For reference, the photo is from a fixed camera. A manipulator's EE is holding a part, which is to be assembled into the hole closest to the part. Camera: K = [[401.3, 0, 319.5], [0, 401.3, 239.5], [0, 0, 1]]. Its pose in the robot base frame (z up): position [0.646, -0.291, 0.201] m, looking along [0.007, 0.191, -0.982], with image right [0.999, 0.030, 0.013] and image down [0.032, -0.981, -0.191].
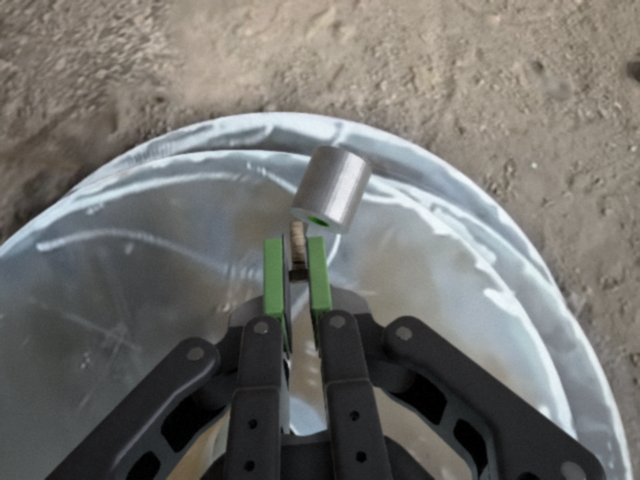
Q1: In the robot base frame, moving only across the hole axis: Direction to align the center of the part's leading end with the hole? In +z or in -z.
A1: +z
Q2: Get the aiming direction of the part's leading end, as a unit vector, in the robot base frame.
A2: [-0.10, 0.99, -0.01]
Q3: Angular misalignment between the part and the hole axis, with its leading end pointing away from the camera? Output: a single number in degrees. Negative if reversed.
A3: +3
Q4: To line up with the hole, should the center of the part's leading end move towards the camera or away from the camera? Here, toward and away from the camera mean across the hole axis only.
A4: Towards
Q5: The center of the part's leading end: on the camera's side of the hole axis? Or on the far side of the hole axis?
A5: Far side
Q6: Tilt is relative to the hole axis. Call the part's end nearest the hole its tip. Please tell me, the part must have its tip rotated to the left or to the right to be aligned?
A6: To the right.
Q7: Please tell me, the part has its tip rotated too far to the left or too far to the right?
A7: Too far to the left.
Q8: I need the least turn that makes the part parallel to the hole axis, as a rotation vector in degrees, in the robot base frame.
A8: [0, 0, -26]
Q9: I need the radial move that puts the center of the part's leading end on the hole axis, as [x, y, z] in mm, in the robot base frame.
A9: [8.3, -3.0, 3.4]
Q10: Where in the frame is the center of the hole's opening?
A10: (318, 221)
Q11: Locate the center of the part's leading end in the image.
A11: (296, 222)
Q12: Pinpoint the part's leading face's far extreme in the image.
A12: (295, 224)
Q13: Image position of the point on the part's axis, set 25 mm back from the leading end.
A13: (299, 282)
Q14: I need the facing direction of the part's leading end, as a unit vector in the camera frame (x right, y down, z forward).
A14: [-0.07, -0.98, 0.20]
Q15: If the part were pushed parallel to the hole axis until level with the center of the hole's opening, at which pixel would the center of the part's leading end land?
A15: (298, 216)
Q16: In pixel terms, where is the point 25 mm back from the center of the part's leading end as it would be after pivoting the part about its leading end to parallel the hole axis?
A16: (272, 277)
